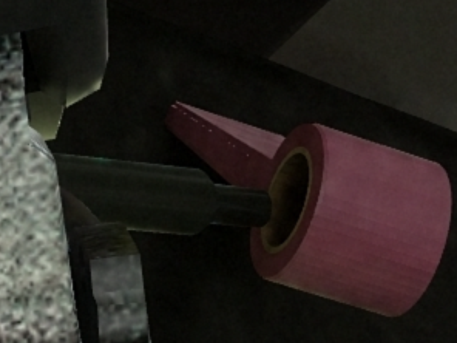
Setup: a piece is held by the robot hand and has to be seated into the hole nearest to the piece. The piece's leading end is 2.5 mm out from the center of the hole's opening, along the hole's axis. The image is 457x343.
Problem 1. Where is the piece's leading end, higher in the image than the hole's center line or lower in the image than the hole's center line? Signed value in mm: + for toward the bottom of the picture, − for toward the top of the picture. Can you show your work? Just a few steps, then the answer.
Leading end at [259, 208], hole at [286, 199]
Gap along the axis ≈ 2.5 mm
Pushed straight in, it lands at [274, 213]
Its miss has a component of 16.2 px toward the bottom of the picture
Scale that way ≈ 6.56 px/mm
Offset = 16.2 / 6.56 = 2.5 mm
Final answer: 2.5

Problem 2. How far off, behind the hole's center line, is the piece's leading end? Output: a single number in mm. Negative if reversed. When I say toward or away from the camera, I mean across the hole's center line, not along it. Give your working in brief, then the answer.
Leading end at [259, 208], hole at [286, 199]
Gap along the axis ≈ 2.5 mm
Pushed straight in, it lands at [274, 213]
Its miss has a component of 7.7 px away from the viewer
Scale that way ≈ 2.4 px/mm
Offset = 7.7 / 2.4 = 3.2 mm
Final answer: 3.2

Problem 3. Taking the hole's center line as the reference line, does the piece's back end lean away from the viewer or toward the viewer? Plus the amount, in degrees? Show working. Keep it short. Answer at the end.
If it were straight, the piece would be seen about 69° from end-on
It's seen about 50° from end-on
Its back end leans 69 - 50 = 19° toward the viewer, so its leading end points away from the viewer
Final answer: 19° toward

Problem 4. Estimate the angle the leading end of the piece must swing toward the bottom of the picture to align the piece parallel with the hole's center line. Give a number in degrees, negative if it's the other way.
9

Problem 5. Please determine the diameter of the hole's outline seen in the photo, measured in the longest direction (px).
99

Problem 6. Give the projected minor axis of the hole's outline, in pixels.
36

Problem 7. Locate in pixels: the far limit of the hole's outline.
[269, 194]

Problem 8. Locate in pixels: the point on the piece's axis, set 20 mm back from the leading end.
[156, 198]

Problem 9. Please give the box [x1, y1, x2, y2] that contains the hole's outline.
[264, 152, 309, 247]

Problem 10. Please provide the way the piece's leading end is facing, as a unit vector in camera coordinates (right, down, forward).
[0.78, 0.11, 0.61]
